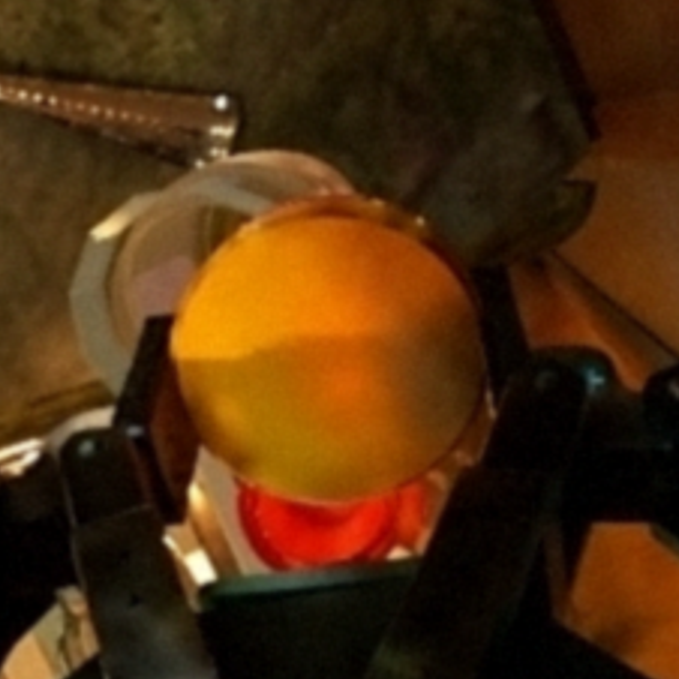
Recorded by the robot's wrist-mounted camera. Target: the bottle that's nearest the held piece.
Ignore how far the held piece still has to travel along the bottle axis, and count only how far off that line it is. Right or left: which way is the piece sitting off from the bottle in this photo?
right
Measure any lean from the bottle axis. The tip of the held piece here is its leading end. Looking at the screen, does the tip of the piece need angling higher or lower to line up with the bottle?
Lower
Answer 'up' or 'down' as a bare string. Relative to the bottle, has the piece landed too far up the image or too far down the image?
down
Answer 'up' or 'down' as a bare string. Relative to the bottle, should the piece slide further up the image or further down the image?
up
